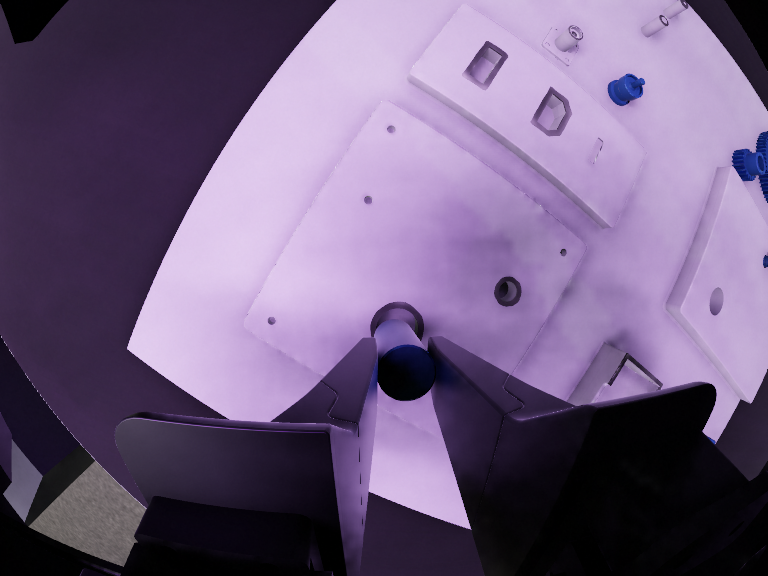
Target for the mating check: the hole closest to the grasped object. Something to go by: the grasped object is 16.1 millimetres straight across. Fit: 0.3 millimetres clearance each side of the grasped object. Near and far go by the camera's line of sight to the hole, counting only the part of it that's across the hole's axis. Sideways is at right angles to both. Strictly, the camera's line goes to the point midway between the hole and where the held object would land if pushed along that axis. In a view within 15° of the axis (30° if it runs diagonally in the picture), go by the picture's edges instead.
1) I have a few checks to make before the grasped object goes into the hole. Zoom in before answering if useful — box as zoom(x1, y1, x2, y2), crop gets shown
zoom(310, 280, 460, 430)
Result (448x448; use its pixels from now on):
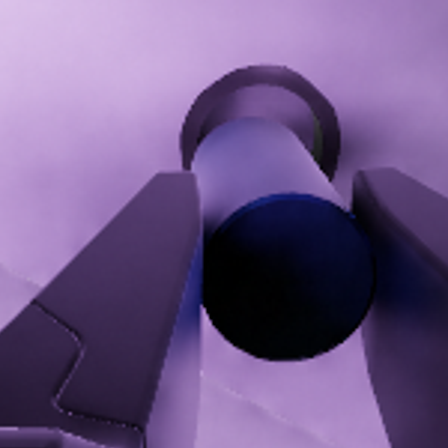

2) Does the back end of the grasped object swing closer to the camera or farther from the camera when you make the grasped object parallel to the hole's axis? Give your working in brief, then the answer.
If it were straight, the grasped object would be seen about 17° from end-on
It's seen about 12° from end-on
Its back end leans 17 - 12 = 5° closer to the camera, so its leading end points farther from the camera
Final answer: Farther

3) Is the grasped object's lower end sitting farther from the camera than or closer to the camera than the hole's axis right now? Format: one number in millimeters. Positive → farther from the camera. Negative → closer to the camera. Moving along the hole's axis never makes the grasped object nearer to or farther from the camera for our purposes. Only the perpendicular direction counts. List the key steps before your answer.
Leading end at (250, 175), hole at (261, 147)
Gap along the axis ≈ 2.4 mm
Pushed straight in, it lands at (248, 171)
Its miss has a component of 17.2 px farther from the camera
Scale that way ≈ 7.12 px/mm
Offset = 17.2 / 7.12 = 2.4 mm
Final answer: 2.4
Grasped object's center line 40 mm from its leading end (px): (280, 253)
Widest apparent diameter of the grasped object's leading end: 121 px
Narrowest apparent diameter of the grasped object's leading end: 117 px
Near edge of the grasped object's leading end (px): (227, 120)
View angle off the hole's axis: 15 degrees
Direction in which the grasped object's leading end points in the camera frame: [-0.05, -0.05, 1.00]
